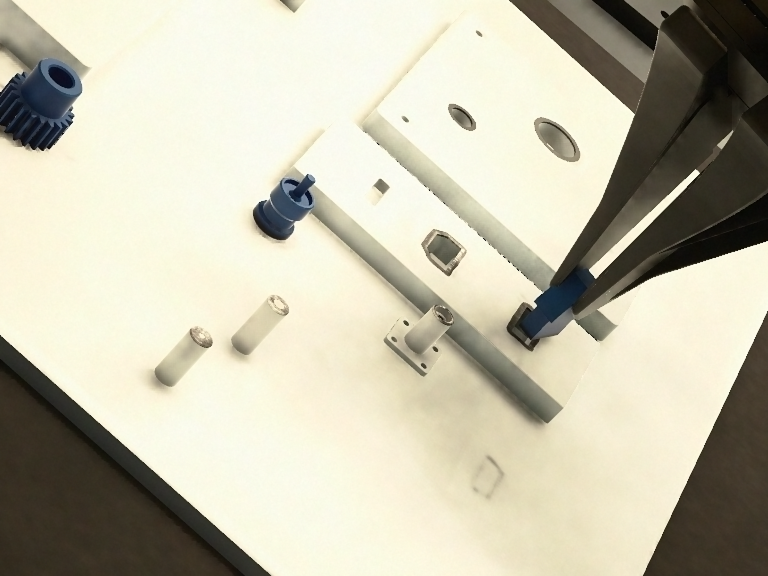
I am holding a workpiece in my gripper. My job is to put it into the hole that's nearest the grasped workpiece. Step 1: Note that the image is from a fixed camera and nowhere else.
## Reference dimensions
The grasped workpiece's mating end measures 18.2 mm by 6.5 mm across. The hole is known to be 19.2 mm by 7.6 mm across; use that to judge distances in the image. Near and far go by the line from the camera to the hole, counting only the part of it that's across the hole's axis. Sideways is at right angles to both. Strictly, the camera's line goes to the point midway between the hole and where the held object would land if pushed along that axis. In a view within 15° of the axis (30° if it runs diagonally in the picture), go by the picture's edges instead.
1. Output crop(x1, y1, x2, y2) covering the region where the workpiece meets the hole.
crop(480, 240, 640, 400)
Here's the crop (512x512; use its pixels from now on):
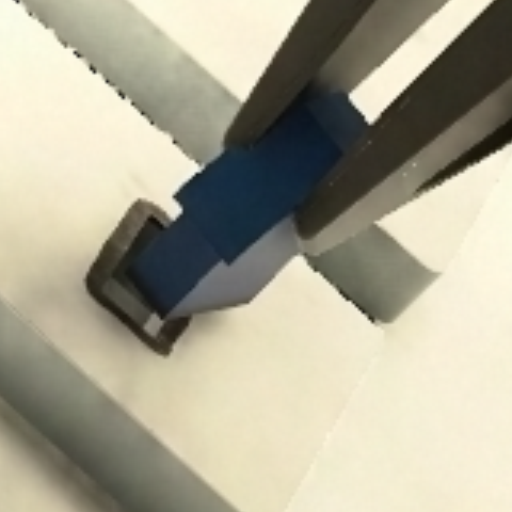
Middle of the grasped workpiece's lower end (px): [186, 288]
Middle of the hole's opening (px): [152, 275]
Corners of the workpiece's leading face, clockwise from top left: [122, 271], [209, 257], [248, 304], [161, 320]
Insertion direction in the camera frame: [-0.59, 0.63, 0.51]
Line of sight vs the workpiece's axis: 65°
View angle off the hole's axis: 61°
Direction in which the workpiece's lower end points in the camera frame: [-0.61, 0.66, 0.44]
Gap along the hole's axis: 0.002 m
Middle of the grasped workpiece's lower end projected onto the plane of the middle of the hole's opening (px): [172, 301]
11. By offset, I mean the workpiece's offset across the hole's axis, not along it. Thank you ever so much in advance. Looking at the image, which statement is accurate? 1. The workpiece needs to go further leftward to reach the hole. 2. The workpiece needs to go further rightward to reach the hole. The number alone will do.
1
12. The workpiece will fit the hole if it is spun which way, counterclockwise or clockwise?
counterclockwise
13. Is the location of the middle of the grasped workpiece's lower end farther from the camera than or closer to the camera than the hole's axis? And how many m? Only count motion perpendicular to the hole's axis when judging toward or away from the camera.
Closer, 0.001 m
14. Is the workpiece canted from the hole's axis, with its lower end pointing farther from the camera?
No
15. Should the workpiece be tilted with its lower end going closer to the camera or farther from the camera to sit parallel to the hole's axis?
Farther
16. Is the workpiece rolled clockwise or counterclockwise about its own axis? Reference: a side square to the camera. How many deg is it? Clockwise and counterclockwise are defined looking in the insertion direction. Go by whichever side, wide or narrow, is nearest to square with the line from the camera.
Clockwise, 17°
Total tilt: 4°
